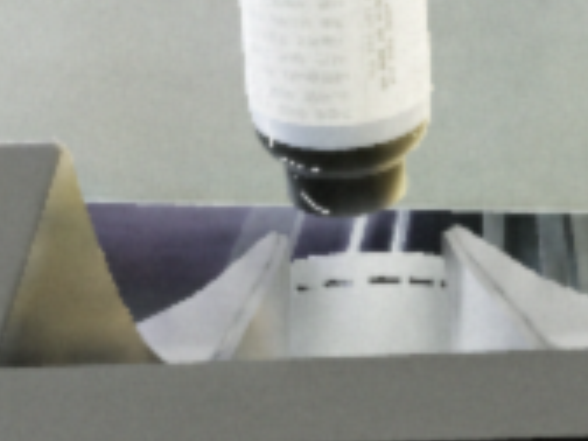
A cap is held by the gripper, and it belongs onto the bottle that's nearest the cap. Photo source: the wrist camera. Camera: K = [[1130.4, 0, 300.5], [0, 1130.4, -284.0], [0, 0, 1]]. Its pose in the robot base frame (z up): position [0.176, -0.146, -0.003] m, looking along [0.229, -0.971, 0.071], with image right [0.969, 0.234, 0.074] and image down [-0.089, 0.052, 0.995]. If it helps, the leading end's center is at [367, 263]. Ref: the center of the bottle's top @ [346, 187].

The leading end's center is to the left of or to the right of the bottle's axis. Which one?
right

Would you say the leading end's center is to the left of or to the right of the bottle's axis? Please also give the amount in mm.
2.0 mm right

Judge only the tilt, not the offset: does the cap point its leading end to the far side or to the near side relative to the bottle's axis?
far side

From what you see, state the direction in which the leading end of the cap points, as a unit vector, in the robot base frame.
[0.18, -0.58, -0.80]

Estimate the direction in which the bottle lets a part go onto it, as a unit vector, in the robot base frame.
[0.00, 0.00, -1.00]

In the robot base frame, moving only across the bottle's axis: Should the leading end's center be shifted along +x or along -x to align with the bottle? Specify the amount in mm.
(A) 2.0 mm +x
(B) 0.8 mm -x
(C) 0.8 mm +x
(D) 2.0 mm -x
D

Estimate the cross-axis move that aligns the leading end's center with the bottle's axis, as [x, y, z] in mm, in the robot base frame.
[-2.0, -0.3, 0.0]

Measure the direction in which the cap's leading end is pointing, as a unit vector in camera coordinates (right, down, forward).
[-0.02, -0.84, 0.54]

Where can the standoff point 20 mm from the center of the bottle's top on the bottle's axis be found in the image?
[357, 330]

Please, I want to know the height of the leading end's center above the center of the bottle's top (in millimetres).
10.8

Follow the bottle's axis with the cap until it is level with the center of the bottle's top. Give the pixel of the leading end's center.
[361, 185]
